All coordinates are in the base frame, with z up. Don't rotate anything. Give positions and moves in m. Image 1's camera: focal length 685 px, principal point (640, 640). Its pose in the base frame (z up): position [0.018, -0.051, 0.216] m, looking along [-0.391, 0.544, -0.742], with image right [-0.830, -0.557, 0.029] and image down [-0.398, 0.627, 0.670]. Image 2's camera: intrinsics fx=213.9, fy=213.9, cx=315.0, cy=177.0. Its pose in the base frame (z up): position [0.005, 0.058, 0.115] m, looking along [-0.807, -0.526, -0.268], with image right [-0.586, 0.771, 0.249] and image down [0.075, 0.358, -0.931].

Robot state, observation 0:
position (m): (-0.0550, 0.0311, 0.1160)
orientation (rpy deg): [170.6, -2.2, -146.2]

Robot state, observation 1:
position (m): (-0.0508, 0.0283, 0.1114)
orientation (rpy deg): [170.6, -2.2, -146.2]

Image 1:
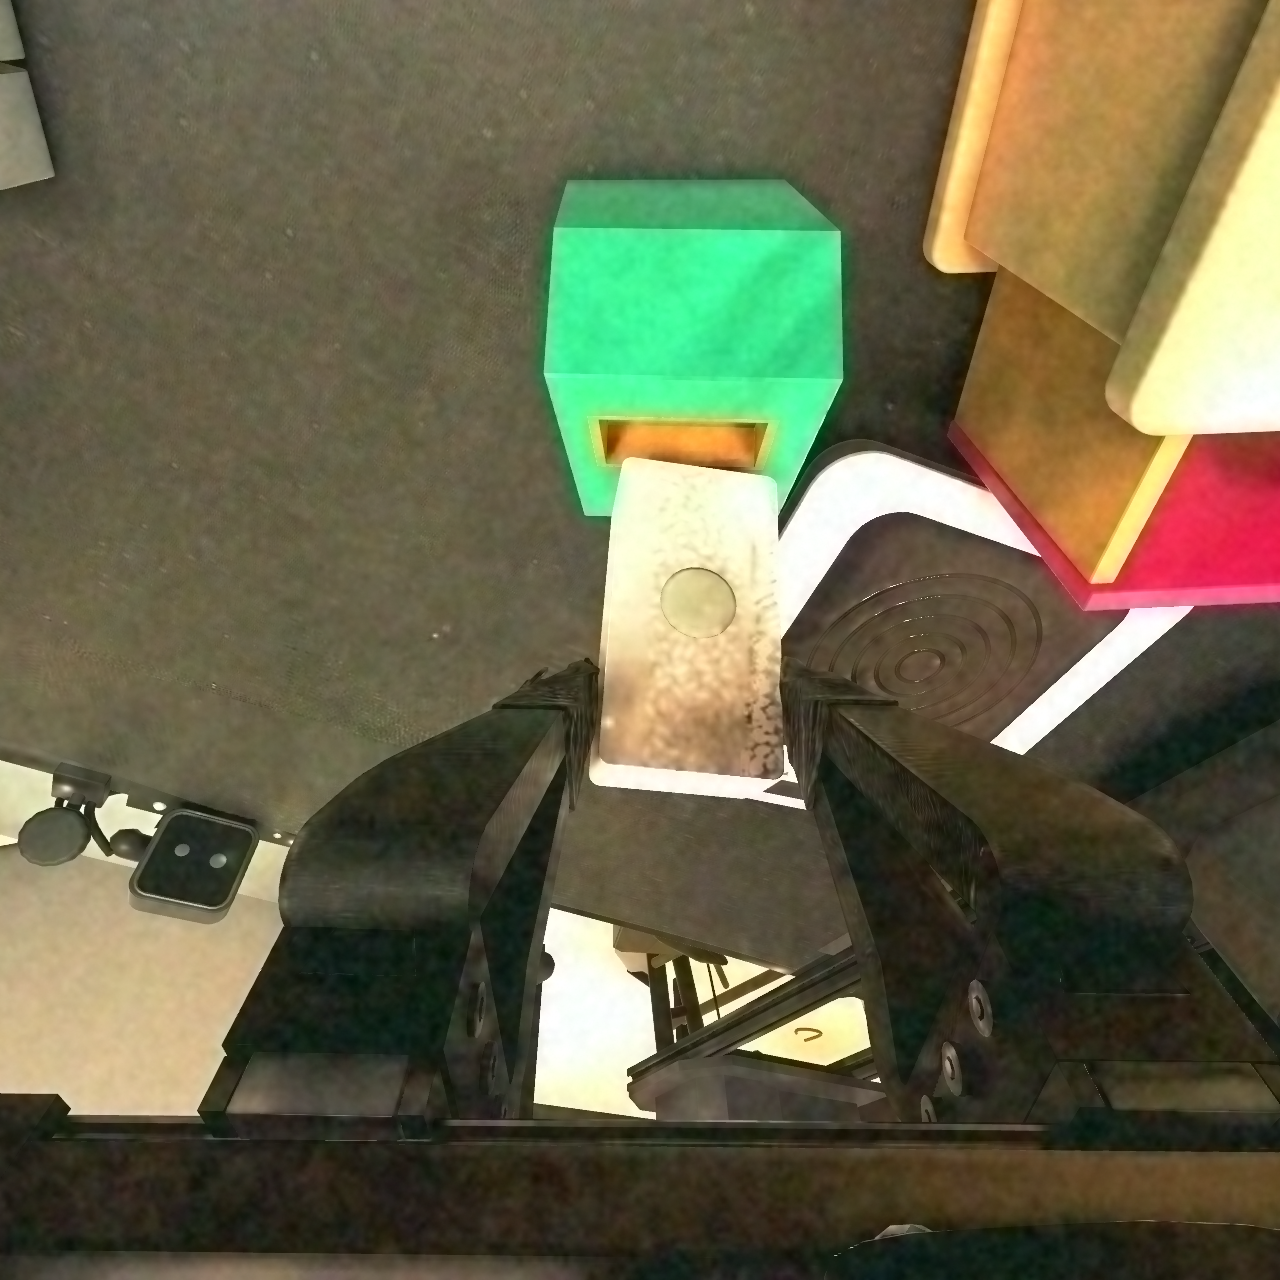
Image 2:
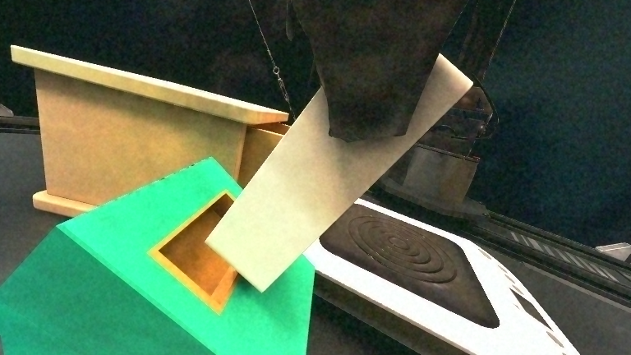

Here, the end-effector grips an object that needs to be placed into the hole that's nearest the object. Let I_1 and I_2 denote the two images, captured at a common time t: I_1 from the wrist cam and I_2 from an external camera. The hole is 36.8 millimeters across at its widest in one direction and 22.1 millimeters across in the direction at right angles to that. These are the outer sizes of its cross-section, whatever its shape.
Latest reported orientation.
[170.6, -2.2, -146.2]
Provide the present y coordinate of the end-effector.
0.0283
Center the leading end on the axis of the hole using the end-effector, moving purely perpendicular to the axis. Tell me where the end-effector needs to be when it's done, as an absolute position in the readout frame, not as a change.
(-0.0443, 0.0244, 0.1164)
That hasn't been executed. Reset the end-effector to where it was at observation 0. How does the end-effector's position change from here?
(-0.0042, 0.0028, 0.0046)
